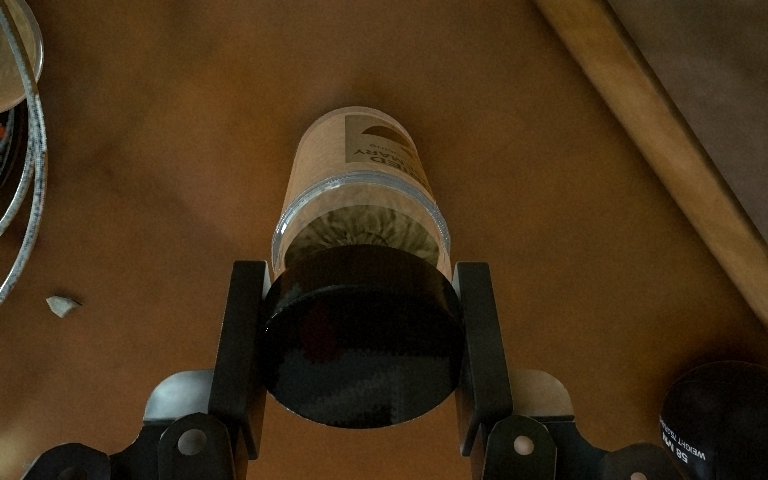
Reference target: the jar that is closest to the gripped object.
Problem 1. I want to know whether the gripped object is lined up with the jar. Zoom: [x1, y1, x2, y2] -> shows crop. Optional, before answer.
[120, 130, 470, 480]
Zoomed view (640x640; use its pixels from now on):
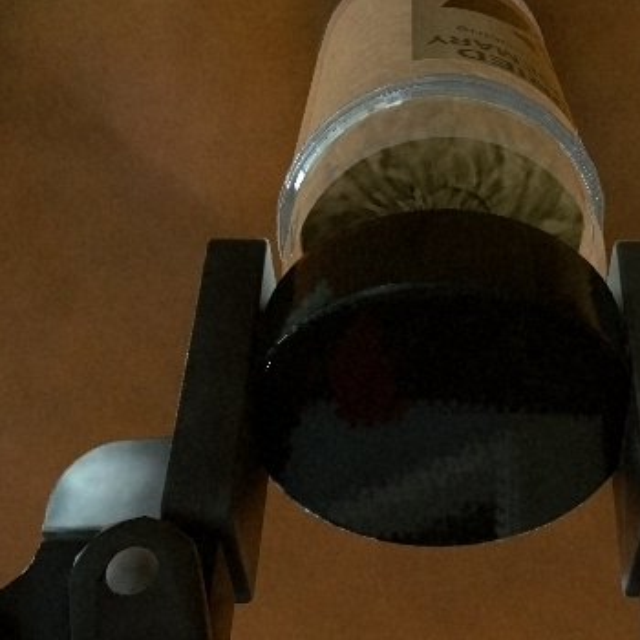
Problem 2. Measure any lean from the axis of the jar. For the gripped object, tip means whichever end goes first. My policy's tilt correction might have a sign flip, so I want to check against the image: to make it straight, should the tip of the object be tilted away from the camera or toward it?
The tip should be tilted away from the camera.
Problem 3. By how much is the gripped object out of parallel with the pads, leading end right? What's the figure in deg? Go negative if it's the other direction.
0
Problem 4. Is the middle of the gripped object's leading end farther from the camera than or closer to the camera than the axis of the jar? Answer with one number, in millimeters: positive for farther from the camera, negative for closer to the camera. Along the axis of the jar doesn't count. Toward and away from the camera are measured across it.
7.2
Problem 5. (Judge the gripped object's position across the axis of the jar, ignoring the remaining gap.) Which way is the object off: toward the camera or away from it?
Away from the camera, 7.2 mm.
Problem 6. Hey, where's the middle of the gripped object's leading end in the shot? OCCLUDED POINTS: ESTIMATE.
x=442, y=351
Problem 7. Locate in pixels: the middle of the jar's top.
x=445, y=279
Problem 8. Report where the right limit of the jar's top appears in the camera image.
x=608, y=269
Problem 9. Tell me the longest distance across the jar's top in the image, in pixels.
327 px
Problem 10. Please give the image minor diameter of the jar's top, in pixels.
284 px
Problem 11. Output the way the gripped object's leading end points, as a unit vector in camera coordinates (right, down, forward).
[-0.03, -0.60, 0.80]
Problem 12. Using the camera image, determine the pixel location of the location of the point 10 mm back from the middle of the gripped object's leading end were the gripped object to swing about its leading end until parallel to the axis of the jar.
x=444, y=397
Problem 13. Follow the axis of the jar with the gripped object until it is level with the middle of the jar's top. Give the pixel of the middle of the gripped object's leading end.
x=441, y=330
